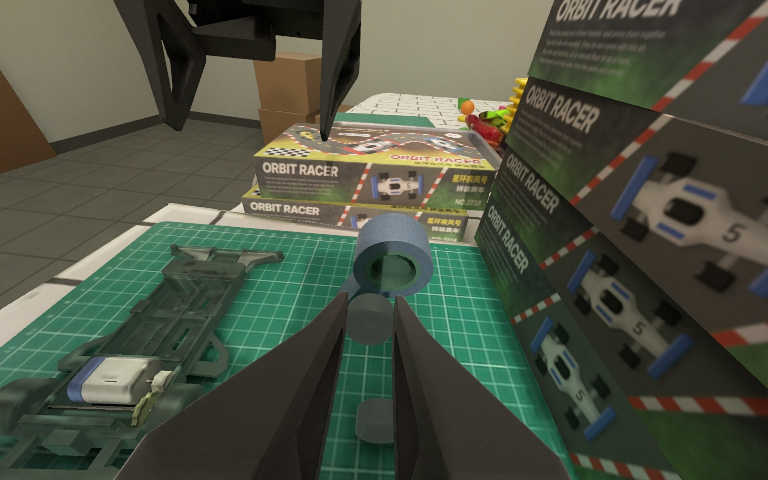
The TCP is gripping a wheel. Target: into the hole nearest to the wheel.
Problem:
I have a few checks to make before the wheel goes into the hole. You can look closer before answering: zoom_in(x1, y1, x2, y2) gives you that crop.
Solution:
zoom_in(290, 210, 450, 370)
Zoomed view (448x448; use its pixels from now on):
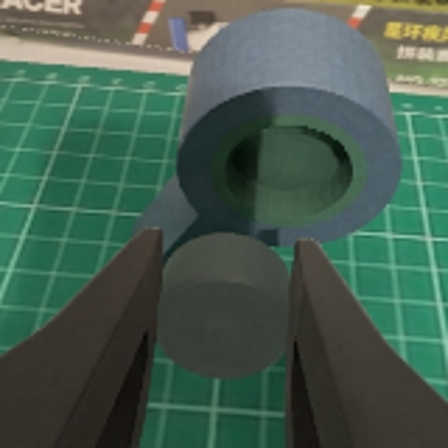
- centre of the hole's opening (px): [288, 173]
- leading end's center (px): [226, 282]
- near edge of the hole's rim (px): [291, 125]
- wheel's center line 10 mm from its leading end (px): [223, 327]
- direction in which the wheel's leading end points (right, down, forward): [0.01, -0.44, 0.90]
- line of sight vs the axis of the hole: 44°
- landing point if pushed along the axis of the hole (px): [233, 180]
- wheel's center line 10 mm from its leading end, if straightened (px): [223, 336]
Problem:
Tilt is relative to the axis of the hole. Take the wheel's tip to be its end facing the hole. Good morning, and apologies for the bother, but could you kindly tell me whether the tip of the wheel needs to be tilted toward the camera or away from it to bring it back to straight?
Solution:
Toward
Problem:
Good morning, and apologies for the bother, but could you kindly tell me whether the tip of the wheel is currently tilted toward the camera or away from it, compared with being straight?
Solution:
Away
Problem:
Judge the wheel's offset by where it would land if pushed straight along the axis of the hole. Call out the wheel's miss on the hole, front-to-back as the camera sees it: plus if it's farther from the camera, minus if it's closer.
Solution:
+2.1 mm
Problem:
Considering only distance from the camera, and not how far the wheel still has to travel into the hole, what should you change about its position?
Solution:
Move it closer to the camera
